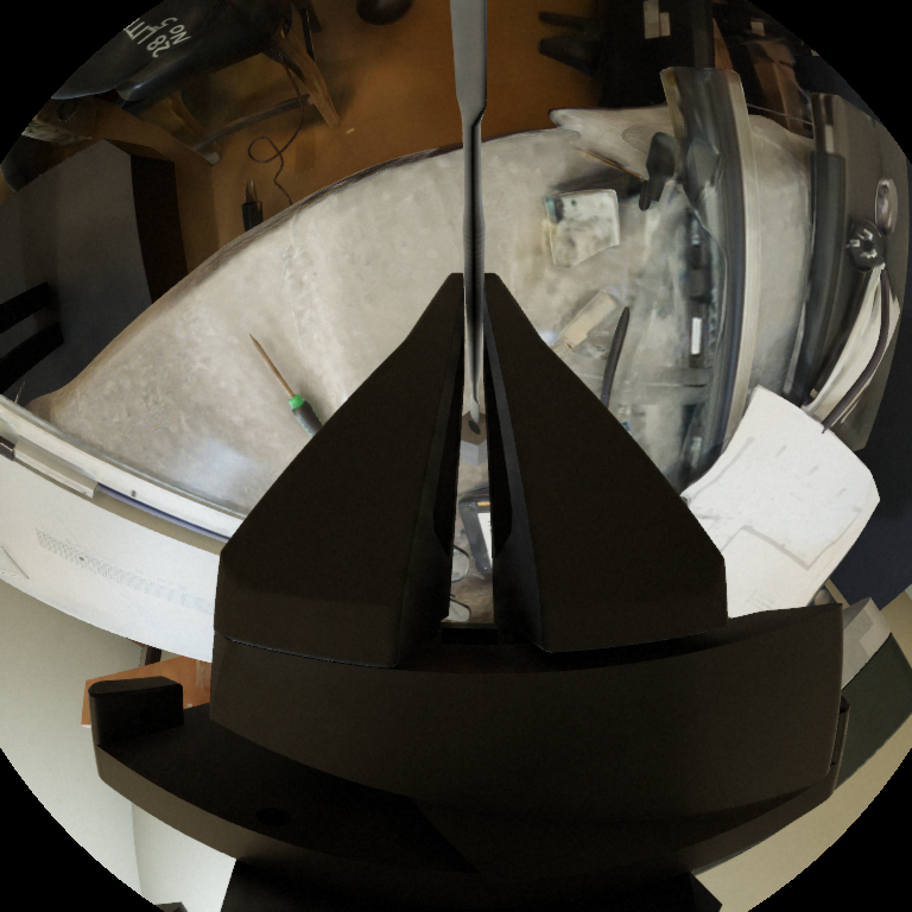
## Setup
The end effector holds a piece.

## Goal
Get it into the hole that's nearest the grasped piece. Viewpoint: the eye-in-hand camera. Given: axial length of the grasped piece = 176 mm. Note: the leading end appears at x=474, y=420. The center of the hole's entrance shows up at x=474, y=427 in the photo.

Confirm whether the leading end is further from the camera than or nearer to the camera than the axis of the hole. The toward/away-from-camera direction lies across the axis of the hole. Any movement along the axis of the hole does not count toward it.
Further
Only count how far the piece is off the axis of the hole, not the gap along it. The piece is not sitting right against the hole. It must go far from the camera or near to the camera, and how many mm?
Near to the camera, by 4 mm.
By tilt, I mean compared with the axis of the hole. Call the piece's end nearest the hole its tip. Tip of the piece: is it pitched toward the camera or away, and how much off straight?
Away, 4.3°
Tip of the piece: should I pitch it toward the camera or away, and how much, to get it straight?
Toward, 4.3°
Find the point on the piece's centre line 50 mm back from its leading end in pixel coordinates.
x=474, y=378
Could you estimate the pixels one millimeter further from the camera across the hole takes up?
2.0
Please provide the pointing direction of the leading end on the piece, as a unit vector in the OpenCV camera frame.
[0.05, 0.20, 0.98]
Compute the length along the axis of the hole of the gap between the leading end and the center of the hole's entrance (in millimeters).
0 mm
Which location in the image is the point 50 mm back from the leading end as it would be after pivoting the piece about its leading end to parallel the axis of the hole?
x=474, y=369
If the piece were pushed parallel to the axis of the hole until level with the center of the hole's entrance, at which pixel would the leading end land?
x=474, y=420
